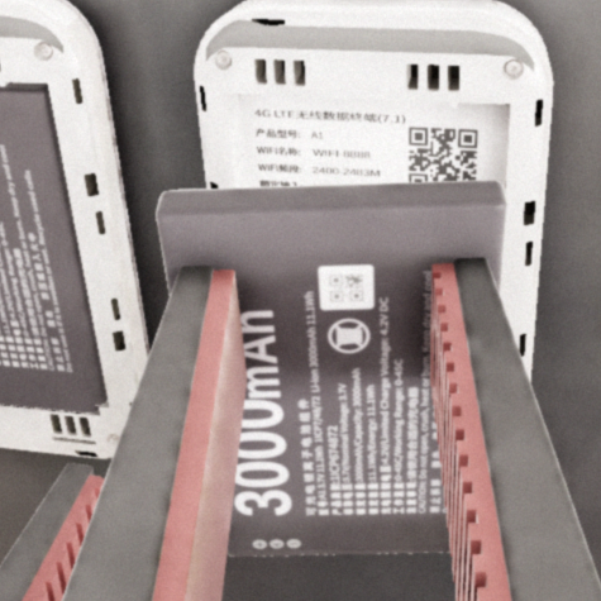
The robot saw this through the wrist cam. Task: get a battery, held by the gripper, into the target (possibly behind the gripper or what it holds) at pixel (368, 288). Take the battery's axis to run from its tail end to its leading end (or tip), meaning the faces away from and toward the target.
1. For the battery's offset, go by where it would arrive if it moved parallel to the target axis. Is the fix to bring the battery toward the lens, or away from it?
Away from the lens, 2.8 mm.

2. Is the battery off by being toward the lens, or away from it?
Toward the lens, 2.8 mm.

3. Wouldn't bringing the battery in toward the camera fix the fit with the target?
No

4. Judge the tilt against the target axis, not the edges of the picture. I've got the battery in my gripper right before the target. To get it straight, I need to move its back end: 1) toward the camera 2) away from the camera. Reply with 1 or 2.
1

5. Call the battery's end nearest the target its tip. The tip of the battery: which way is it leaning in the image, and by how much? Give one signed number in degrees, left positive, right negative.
12°
